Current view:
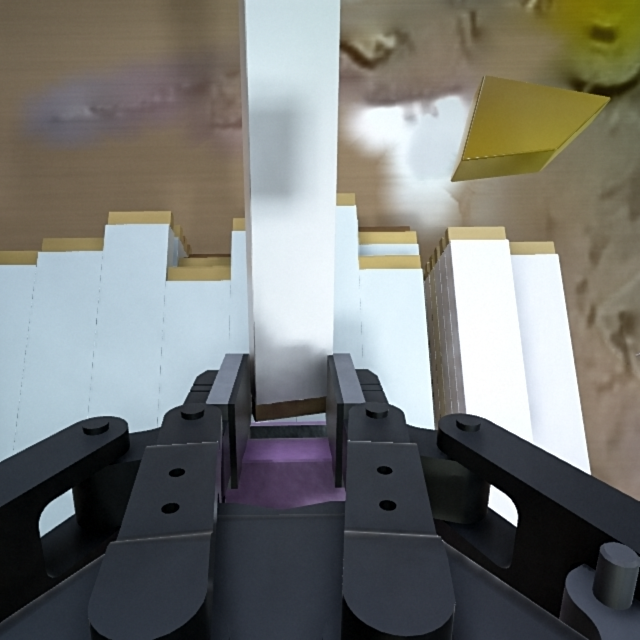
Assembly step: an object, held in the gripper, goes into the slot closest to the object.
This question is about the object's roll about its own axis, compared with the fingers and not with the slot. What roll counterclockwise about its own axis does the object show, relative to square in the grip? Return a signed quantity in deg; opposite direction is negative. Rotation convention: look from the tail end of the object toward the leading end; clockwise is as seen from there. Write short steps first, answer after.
Across its leading end, its midline runs from (253, 418) to (327, 409)
Square in the fingers, that would run from (253, 414) to (329, 413)
So it's rolled about 14° counterclockwise
=> 14
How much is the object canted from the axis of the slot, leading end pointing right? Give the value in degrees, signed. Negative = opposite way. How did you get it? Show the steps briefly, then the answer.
Leading end at (291, 413)
50 mm back along its center line: (290, 247)
If it were straight, that would be at (288, 244)
The difference has a component of 1.8 px right
At about 3.58 px/mm, that's 1.8 / 3.58 = 0.5 mm
Its tail end leans asin(0.5 / 50) = 1° that way, so its leading end points left
=> -1
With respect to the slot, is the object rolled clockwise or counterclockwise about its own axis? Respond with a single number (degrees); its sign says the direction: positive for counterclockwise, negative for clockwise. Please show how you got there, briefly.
Across its leading end, its midline runs from (253, 418) to (327, 409)
Matched to the slot, that would run from (253, 414) to (329, 413)
So it's rolled about 15° counterclockwise
=> 15
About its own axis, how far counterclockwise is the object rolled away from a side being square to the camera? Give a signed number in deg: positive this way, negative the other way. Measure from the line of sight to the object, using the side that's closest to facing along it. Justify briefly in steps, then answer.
Across its leading end, its midline runs from (253, 418) to (327, 409)
Square to the camera, that would run from (253, 414) to (329, 413)
So it's rolled about 14° counterclockwise
=> 14
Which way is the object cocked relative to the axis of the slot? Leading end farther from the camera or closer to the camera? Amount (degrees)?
13 degrees farther
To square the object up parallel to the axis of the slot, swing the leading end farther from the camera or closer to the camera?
closer
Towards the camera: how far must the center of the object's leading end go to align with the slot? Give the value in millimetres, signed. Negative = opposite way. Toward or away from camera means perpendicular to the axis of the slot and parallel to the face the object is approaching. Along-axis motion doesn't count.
-0.2
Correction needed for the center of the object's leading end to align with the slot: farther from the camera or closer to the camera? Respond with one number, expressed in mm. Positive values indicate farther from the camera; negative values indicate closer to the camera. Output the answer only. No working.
0.2
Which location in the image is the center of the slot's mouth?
(292, 431)
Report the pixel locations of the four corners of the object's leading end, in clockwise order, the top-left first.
(252, 415), (324, 405), (329, 412), (255, 422)
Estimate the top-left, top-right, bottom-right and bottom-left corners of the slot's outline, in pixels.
(250, 426), (334, 424), (337, 437), (245, 438)
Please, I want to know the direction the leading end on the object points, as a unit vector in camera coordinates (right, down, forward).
[-0.01, 0.95, 0.31]
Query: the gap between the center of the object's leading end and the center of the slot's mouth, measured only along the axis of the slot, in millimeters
5.4
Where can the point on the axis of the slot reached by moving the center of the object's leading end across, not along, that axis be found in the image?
(291, 413)
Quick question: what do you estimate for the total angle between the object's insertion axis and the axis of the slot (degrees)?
13
